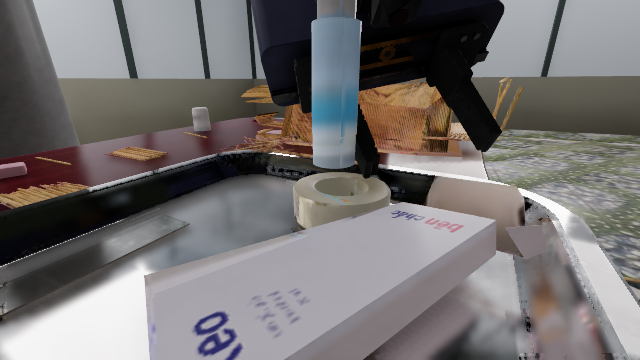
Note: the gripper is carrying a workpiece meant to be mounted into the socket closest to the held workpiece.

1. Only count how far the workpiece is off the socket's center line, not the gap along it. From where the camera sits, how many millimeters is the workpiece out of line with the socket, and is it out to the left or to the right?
4 mm, to the left
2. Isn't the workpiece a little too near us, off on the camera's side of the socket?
No
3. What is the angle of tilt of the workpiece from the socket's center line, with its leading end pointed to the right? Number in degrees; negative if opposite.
-0.4
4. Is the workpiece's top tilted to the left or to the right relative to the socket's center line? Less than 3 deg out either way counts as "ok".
ok
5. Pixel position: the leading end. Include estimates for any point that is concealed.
x=333, y=162
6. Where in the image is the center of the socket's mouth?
x=341, y=186
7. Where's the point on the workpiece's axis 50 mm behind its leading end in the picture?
x=335, y=55
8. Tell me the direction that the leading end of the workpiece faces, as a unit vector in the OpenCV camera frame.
[0.00, 0.94, 0.33]
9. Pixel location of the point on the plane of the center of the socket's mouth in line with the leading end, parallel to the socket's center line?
x=333, y=184
